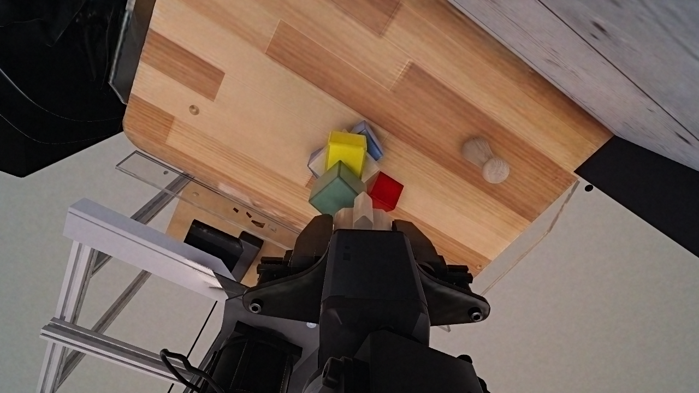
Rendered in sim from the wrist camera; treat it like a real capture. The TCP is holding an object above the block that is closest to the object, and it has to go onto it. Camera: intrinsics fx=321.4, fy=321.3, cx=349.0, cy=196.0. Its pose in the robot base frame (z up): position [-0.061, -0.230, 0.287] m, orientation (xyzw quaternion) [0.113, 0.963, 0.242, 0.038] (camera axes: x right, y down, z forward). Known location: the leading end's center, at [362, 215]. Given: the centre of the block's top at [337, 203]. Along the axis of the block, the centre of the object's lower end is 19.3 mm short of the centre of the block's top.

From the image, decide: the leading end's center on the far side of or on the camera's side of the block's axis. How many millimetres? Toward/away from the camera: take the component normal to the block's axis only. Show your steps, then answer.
Leading end at [362, 215], block at [337, 203]
Gap along the axis ≈ 19.3 mm
Pushed straight on, it lands at [361, 199]
Its miss has a component of 4.8 px towards the camera
Scale that way ≈ 1.3 px/mm
Offset = 4.8 / 1.3 = 3.7 mm
Final answer: Camera's side, 3.7 mm
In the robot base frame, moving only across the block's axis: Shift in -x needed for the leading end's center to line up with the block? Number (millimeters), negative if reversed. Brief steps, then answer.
Move right ≈ -15.9 mm, along [-0.96, 0.27, 0.00]
Move away from the camera ≈ 3.7 mm, along [0.27, 0.96, 0.00]
x: -15.9 × -0.96 + 3.7 × 0.27 = 16.3 mm
Final answer: -16.3
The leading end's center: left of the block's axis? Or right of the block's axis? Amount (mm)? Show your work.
Leading end at [362, 215], block at [337, 203]
Gap along the axis ≈ 19.3 mm
Pushed straight on, it lands at [361, 199]
Its miss has a component of 23.7 px right
Scale that way ≈ 1.49 px/mm
Offset = 23.7 / 1.49 = 15.9 mm
Final answer: Right, 15.9 mm
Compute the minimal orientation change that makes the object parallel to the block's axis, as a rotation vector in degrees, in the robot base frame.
[2, -1, 0]
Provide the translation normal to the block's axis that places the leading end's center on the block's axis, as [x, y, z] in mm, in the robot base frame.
[16.3, -0.7, 0.0]
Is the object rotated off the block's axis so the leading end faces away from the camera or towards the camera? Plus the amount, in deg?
Towards, 2°
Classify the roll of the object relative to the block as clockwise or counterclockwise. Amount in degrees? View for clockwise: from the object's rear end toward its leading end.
0°
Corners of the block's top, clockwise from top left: [307, 202], [338, 175], [368, 205], [337, 229]
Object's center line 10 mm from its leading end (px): [362, 224]
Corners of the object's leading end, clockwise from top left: [334, 214], [363, 190], [390, 216], [361, 237]
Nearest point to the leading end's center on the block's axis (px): [336, 219]
